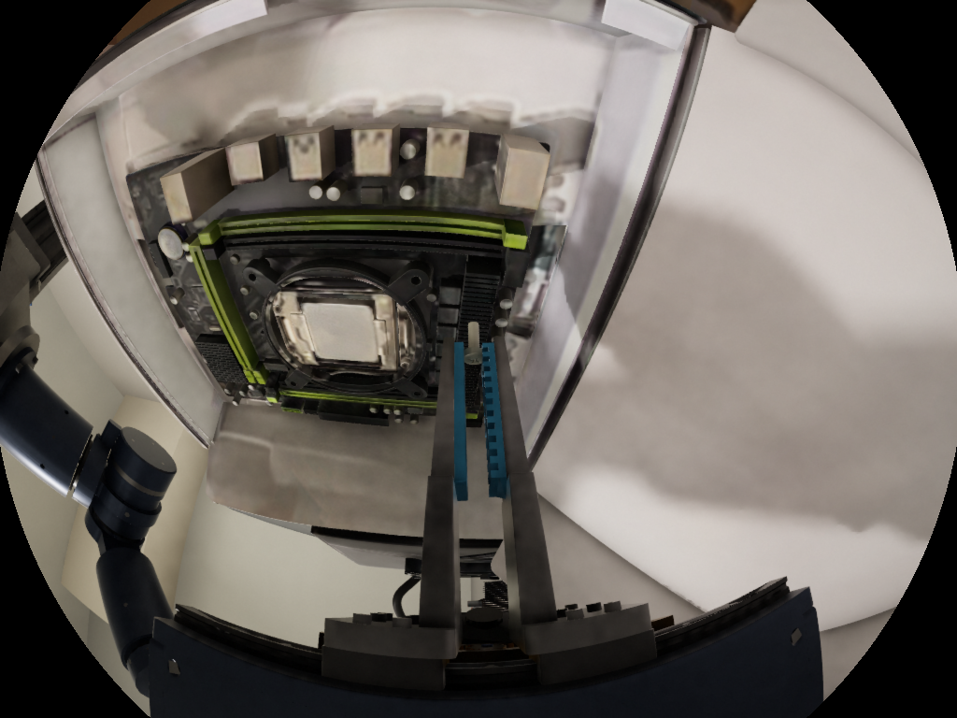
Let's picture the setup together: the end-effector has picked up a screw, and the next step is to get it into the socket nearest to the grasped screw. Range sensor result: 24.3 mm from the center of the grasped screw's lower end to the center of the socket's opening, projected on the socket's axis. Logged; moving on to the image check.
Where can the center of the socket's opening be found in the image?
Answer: (415, 280)

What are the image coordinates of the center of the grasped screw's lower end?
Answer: (473, 323)

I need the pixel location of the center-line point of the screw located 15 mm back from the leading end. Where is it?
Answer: (474, 360)

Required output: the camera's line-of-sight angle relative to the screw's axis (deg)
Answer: 56°

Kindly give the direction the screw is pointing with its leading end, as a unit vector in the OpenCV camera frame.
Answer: [-0.03, -0.88, 0.47]

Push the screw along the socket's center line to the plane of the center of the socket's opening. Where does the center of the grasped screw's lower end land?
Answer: (472, 285)

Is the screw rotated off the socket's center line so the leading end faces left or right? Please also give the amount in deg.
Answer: Left, 2°

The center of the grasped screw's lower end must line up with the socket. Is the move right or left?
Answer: Left

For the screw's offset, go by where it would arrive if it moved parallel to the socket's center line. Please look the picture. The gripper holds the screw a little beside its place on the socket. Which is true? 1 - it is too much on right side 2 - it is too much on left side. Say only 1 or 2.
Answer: 1

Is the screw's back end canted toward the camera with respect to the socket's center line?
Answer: No

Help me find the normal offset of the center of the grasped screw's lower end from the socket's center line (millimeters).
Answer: 23.8 mm
